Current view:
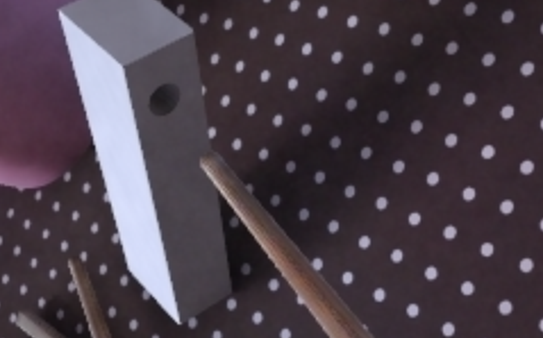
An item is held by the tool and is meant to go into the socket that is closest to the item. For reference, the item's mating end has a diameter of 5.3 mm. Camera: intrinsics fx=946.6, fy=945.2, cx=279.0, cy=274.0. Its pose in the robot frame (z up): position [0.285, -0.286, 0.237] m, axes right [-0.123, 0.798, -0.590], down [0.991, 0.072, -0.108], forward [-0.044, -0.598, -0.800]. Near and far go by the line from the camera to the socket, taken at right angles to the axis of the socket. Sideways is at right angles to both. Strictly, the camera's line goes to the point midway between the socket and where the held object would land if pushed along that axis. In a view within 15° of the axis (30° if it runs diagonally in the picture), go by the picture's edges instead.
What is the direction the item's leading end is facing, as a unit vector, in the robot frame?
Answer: [-0.59, -0.80, -0.12]

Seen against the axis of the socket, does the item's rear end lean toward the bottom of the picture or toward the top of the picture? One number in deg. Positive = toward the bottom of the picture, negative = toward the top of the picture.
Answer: 6

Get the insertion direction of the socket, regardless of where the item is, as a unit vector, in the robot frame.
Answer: [-0.53, -0.85, 0.00]

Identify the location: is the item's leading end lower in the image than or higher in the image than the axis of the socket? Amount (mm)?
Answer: lower, 3.6 mm

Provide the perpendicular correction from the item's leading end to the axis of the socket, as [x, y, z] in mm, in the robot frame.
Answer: [-2.5, 1.6, -2.9]

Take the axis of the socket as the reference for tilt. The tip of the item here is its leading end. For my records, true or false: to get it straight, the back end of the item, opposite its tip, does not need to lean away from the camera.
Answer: False

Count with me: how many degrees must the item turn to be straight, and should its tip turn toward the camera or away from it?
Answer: 6 degrees, toward the camera.

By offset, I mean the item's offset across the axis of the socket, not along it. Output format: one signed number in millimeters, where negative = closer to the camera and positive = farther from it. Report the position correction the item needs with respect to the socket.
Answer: 2.0

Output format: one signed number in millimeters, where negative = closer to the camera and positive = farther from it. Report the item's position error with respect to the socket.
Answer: -2.0
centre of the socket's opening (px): (164, 99)
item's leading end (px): (208, 159)
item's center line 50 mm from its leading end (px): (319, 296)
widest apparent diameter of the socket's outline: 37 px
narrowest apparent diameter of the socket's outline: 26 px
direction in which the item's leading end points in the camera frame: [-0.49, -0.63, 0.60]
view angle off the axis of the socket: 46°
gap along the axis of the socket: 25.0 mm
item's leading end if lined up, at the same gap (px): (223, 151)
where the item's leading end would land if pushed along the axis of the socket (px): (150, 106)
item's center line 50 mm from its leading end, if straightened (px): (348, 285)
